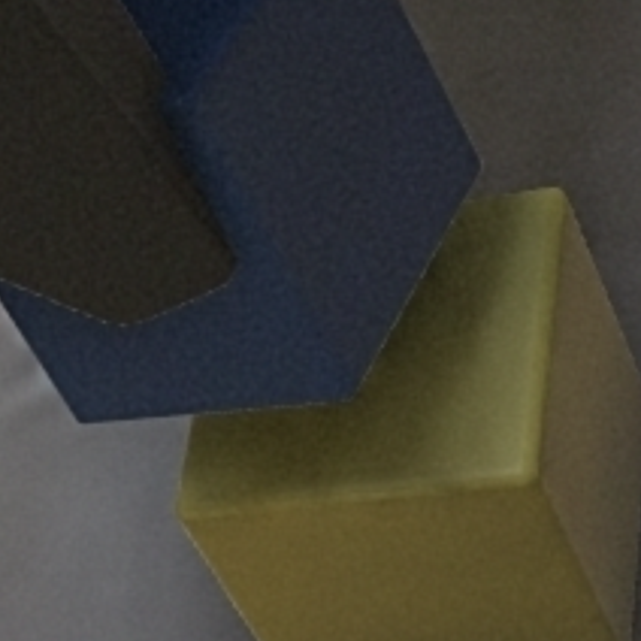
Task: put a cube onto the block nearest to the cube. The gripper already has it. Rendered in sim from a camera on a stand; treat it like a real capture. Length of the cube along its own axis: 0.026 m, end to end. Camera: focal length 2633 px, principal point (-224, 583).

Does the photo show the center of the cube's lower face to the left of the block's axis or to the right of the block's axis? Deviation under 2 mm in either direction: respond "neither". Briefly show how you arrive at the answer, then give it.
Bottom at (280, 299), block at (366, 347)
Gap along the axis ≈ 7.7 mm
Pushed straight on, it lands at (315, 363)
Its miss has a component of 52.7 px to the left
Scale that way ≈ 13.73 px/mm
Offset = 52.7 / 13.73 = 3.8 mm
So: Left
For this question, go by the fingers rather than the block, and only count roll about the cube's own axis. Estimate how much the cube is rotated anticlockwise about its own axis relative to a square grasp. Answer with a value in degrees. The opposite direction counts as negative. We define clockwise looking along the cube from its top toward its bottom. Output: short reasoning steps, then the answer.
Across its bottom, its midline runs from (148, 315) to (424, 281)
Square in the fingers, that would run from (136, 338) to (435, 257)
So it's rolled about 13° clockwise
So: -13
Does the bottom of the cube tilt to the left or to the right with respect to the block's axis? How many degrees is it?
1 degree right
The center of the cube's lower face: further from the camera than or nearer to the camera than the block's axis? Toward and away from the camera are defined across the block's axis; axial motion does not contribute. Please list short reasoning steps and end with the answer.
Bottom at (280, 299), block at (366, 347)
Gap along the axis ≈ 7.7 mm
Pushed straight on, it lands at (315, 363)
Its miss has a component of 9.1 px further from the camera
Scale that way ≈ 9.75 px/mm
Offset = 9.1 / 9.75 = 0.9 mm
So: Further
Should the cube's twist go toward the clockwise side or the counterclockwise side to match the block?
counterclockwise
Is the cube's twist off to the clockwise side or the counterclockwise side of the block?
clockwise
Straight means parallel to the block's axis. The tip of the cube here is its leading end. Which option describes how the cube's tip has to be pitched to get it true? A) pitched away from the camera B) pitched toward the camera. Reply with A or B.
A
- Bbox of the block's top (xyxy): [166, 178, 566, 515]
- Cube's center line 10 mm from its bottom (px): (219, 193)
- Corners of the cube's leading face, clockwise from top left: (216, 208), (489, 165), (355, 405), (75, 430)
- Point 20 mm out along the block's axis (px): (274, 171)
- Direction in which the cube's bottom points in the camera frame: [0.52, 0.70, 0.48]
